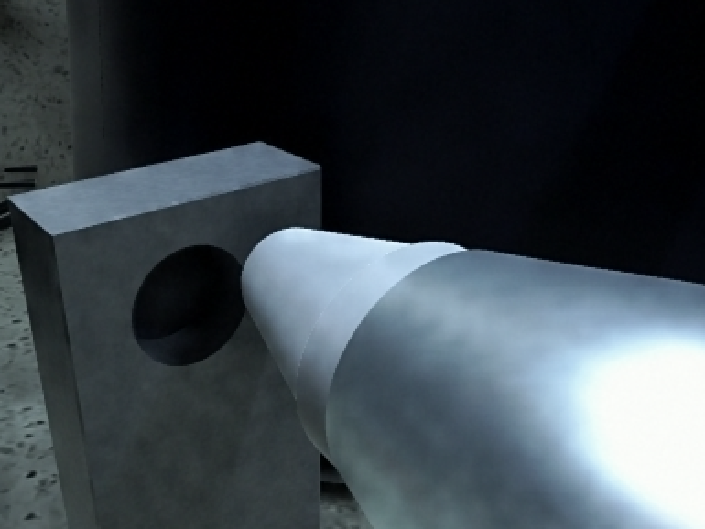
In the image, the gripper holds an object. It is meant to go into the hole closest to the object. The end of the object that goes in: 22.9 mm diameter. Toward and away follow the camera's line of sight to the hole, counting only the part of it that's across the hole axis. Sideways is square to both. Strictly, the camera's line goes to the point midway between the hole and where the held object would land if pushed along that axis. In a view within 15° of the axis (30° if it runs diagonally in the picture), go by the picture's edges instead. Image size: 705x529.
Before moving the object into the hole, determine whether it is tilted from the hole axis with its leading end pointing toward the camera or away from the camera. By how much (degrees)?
away, 3°
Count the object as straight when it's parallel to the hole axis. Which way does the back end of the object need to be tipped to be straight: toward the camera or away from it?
The back end needs to be tipped away from the camera.
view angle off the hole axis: 38°
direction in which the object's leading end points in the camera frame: [-0.48, -0.38, 0.79]
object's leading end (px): (278,271)
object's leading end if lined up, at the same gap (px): (208,319)
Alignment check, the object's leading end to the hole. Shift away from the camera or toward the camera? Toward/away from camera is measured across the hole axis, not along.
toward
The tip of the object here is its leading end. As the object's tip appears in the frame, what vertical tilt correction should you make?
Tip tilted down
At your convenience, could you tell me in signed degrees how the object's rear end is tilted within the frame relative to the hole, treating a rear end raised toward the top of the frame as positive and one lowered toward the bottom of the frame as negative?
-2°
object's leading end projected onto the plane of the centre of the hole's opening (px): (260,260)
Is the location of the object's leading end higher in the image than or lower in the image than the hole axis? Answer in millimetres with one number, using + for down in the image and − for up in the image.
-14.1
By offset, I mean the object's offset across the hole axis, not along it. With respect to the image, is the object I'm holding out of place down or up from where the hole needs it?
up
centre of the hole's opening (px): (192,306)
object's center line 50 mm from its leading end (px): (467,400)
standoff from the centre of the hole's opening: 5.8 mm
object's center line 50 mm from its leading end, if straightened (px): (486,396)
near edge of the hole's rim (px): (145,277)
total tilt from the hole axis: 4°
